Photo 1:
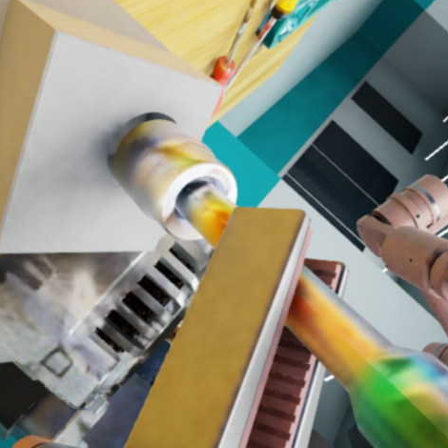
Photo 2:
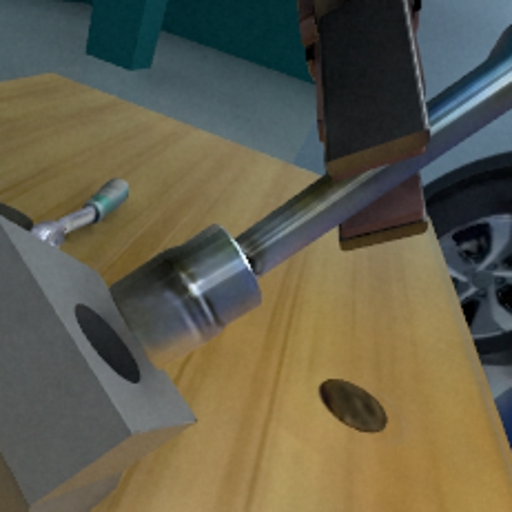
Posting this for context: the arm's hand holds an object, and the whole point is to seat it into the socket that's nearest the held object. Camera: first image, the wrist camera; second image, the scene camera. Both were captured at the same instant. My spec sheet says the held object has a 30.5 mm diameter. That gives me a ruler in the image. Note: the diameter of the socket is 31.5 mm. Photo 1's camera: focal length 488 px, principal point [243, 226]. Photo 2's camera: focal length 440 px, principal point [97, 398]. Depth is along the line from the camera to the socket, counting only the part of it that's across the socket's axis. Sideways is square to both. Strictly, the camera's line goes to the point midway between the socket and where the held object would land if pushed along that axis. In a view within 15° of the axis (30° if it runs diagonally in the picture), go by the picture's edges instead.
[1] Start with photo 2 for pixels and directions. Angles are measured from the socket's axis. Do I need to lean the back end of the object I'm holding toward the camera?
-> Yes.
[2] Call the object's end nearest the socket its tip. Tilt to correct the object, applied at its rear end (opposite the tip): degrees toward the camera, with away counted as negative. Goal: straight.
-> 7°
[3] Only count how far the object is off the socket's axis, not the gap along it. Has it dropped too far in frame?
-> Yes
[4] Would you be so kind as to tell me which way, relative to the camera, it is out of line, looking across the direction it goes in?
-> Away from the camera
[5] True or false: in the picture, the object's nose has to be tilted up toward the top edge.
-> False
